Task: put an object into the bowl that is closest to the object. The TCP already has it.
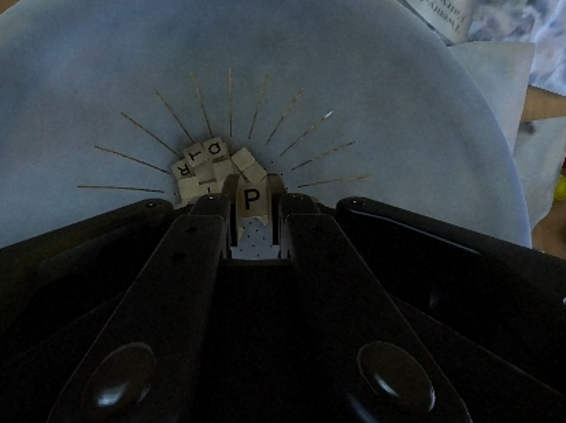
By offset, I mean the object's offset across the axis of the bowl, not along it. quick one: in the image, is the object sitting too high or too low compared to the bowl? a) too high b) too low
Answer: a
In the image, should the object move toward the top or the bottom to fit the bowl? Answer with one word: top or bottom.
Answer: bottom
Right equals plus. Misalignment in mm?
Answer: 10 mm
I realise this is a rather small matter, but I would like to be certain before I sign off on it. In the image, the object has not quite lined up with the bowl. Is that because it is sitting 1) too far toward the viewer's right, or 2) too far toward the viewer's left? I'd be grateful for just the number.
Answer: 1
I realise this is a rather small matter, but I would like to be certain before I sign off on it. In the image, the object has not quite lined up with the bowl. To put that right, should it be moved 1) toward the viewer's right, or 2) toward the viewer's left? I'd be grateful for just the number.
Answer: 2
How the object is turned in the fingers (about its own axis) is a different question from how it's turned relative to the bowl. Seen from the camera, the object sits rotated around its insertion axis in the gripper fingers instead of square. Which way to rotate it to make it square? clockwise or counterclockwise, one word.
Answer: clockwise
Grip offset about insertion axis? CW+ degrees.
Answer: -8°
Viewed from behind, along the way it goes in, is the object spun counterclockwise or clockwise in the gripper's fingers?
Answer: counterclockwise
